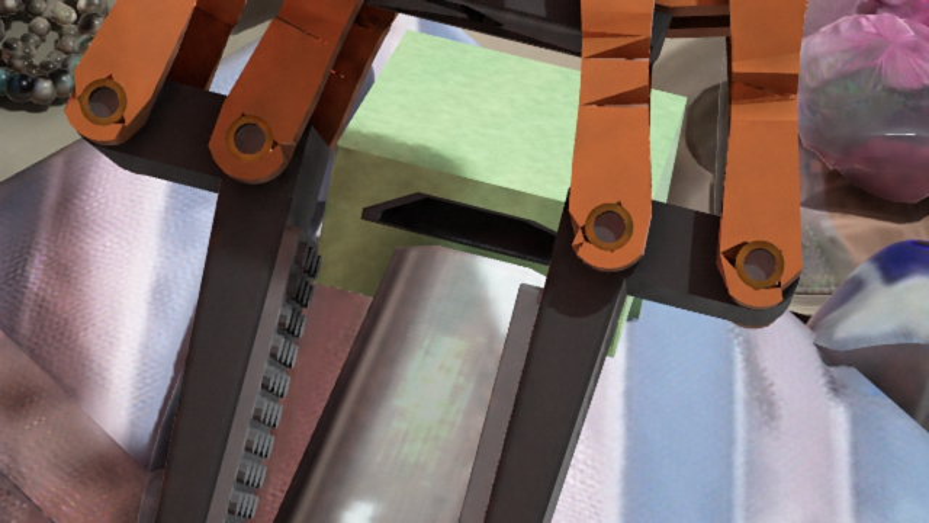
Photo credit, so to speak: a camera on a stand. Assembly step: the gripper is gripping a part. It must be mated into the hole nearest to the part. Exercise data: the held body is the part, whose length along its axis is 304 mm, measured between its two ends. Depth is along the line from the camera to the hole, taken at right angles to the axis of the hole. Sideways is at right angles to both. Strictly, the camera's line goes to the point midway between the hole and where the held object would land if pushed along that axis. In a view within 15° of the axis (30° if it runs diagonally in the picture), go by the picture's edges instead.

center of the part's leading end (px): (491, 266)
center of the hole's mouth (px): (482, 228)
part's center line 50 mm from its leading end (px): (421, 442)
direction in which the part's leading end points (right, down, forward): [0.21, -0.51, 0.84]
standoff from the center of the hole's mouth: 13.7 mm
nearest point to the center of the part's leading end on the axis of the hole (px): (467, 261)
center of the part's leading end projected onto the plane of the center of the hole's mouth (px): (505, 234)
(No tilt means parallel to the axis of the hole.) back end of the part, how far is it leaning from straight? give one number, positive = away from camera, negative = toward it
+8°
